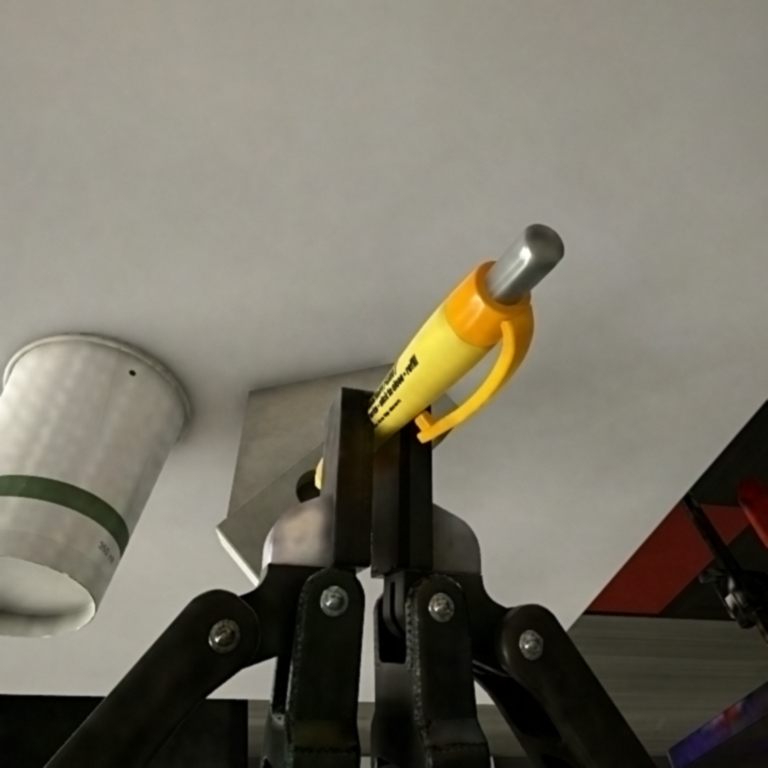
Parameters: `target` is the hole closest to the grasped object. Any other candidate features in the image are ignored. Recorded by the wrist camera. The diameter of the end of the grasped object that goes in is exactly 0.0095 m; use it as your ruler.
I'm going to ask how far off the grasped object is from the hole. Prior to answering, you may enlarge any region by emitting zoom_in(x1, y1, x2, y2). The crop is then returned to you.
zoom_in(260, 440, 370, 550)
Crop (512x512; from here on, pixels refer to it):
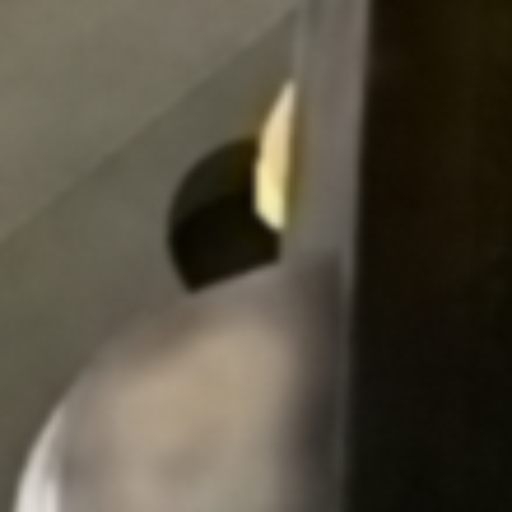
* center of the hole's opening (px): (264, 229)
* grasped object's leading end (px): (285, 202)
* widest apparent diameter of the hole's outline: 193 px
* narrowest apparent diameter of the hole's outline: 188 px
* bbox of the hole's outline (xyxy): [167, 136, 359, 324]
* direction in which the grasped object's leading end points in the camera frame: [-0.29, 0.36, 0.89]
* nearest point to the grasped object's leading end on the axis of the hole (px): (286, 162)
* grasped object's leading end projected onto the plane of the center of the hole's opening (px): (264, 266)
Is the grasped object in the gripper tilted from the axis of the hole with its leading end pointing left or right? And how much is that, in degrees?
Can't tell exactly from this view: somewhere between 12 deg left and 22 deg right. A closer look or another angle would help.
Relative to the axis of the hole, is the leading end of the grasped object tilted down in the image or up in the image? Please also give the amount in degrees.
Hard to tell from this view: probably between 16 deg up and 18 deg down. A closer look or another angle would help.
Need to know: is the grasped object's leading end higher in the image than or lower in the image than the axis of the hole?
lower
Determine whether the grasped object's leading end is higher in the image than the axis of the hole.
no
